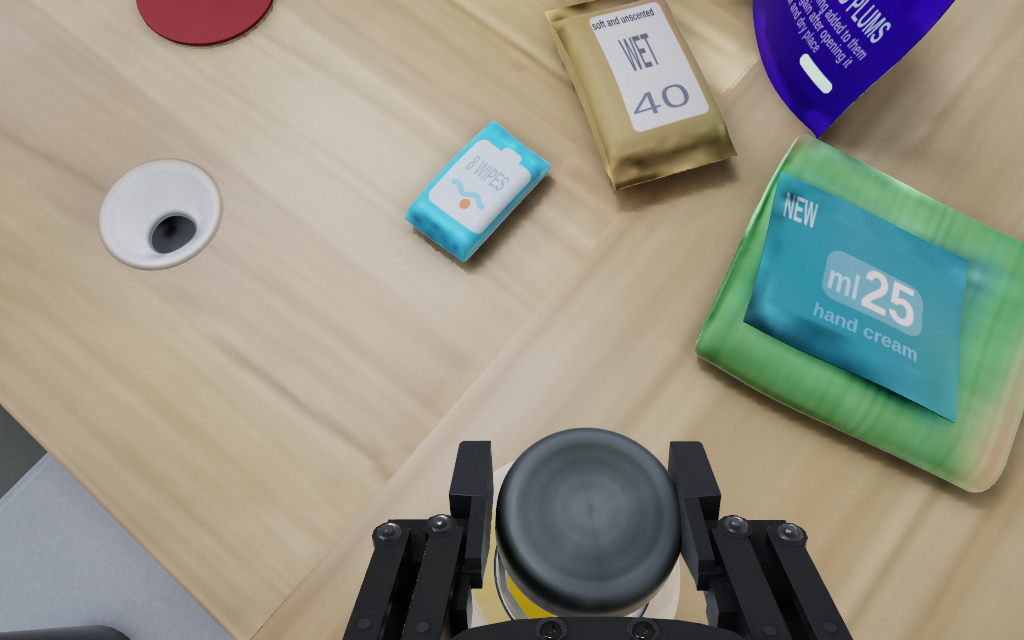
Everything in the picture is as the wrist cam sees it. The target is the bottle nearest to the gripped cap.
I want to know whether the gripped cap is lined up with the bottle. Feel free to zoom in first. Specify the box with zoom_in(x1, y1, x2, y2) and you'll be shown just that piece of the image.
zoom_in(410, 270, 780, 640)
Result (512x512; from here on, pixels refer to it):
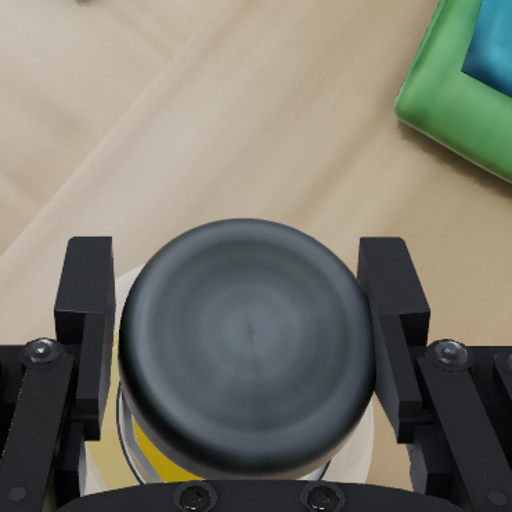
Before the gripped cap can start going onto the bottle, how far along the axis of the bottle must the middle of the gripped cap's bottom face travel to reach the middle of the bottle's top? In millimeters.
Hard to tell from nearly end-on: about 1 to 22 mm. A side view would settle it.
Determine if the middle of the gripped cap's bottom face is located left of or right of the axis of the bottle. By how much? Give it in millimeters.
2.7 mm right
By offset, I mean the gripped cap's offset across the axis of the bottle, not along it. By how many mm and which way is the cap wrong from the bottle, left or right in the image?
2.7 mm right
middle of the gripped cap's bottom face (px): [244, 356]
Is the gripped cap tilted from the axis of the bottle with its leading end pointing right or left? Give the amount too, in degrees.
0.3 deg right
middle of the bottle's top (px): [221, 403]
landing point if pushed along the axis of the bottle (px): [236, 362]
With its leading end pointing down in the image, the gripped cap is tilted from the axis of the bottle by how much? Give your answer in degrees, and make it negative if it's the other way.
13.5
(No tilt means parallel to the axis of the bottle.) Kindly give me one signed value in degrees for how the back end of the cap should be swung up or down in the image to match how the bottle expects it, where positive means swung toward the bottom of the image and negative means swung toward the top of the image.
+13.5°
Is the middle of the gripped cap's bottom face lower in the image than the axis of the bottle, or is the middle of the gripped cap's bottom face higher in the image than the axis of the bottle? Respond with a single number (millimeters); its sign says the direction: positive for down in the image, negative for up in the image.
-6.9
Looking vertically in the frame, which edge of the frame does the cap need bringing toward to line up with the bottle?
The bottom edge
